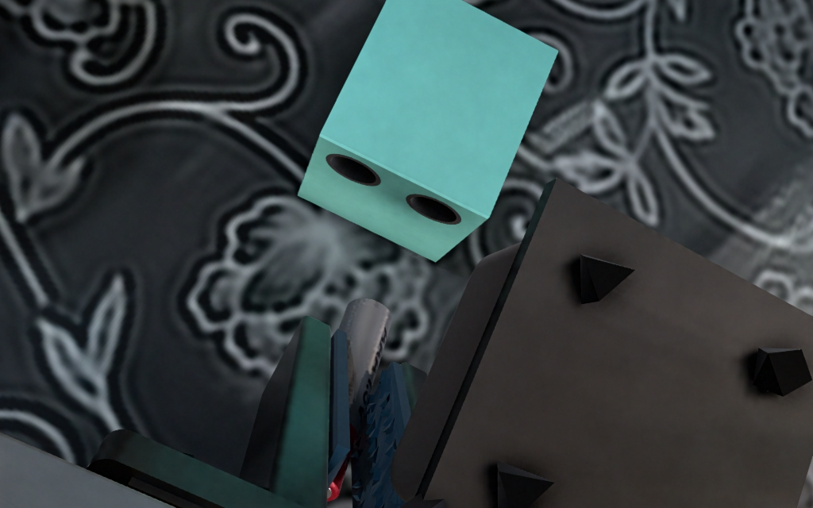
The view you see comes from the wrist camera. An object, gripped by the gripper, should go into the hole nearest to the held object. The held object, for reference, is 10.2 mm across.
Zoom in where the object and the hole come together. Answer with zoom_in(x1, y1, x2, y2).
zoom_in(200, 110, 560, 470)
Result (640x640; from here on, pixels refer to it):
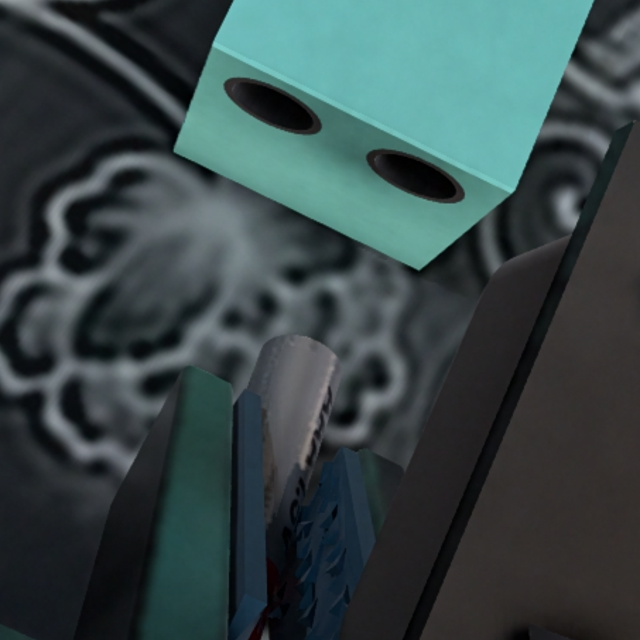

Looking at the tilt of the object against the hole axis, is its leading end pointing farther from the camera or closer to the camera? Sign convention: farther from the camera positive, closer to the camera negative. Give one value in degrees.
26

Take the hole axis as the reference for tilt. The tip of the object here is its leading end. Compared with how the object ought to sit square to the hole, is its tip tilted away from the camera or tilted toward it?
Away from the camera

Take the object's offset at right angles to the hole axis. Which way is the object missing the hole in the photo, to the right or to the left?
It's missing it to the left.

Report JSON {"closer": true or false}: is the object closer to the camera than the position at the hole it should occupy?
{"closer": true}

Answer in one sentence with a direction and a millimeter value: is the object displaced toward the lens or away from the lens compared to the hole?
It is displaced 2.5 mm toward the lens.

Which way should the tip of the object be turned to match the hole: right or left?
Right

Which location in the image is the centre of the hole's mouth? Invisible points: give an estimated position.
[415, 176]

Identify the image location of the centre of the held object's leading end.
[302, 359]

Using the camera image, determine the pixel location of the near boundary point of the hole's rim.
[422, 162]

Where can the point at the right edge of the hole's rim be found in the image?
[455, 194]

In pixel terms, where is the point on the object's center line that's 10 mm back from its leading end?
[281, 423]

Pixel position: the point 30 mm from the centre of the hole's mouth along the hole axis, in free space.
[322, 387]

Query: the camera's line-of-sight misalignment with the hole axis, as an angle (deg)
70

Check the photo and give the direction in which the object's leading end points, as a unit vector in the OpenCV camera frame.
[0.22, -0.69, 0.69]

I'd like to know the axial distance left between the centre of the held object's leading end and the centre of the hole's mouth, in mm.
28.4

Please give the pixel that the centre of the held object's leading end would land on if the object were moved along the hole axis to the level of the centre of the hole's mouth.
[391, 158]

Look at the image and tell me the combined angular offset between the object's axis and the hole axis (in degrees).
27
